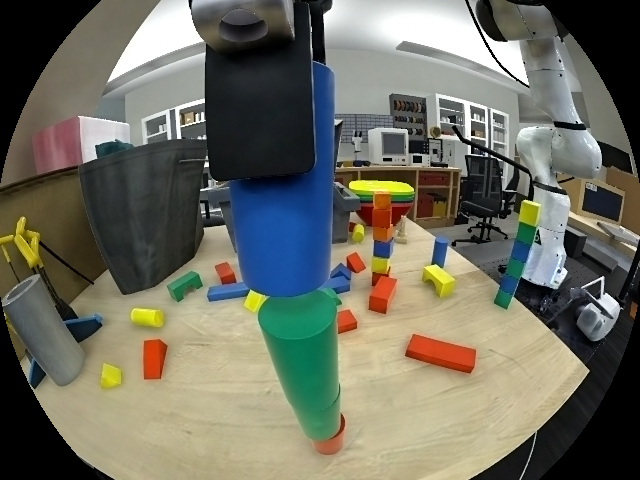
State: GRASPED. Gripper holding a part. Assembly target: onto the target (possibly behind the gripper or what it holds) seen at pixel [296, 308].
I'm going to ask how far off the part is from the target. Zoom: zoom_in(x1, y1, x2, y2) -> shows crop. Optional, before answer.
zoom_in(180, 140, 450, 410)
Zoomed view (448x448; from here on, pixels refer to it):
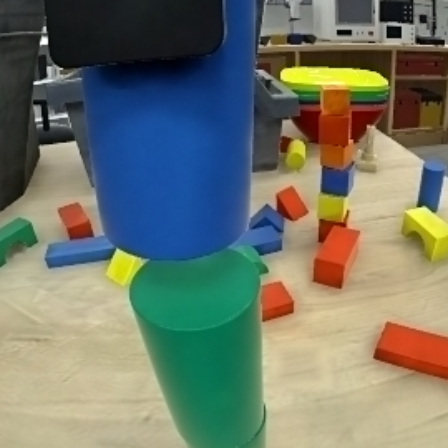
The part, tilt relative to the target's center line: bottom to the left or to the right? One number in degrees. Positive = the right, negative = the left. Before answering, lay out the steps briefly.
Bottom at (175, 217)
20 mm back along its center line: (169, 119)
If it were straight, that would be at (161, 119)
The difference has a component of 7.7 px to the right
At about 5.64 px/mm, that's 7.7 / 5.64 = 1.4 mm
Its upper end leans asin(1.4 / 20) = 4° that way, so its bottom points to the left
Answer: -4
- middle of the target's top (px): (193, 280)
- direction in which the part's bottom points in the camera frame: [-0.01, 0.92, 0.39]
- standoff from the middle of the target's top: 16.5 mm
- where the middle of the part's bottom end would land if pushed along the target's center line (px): (185, 281)
